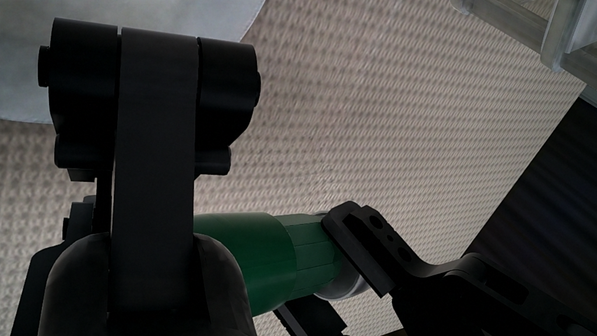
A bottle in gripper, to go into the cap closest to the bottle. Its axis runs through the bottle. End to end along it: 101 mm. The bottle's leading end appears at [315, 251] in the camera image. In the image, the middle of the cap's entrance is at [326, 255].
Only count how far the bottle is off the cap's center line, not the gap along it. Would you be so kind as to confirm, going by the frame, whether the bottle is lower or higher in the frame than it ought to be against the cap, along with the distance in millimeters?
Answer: Higher, 2.8 mm
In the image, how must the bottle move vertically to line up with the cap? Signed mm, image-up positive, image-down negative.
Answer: -2.8 mm
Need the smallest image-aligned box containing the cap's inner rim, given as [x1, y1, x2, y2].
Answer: [297, 215, 359, 296]
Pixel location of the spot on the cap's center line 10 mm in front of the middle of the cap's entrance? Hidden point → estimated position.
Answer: [311, 258]
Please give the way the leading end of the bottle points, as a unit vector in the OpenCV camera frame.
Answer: [0.67, 0.00, 0.74]
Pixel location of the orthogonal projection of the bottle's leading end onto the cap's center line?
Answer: [316, 257]
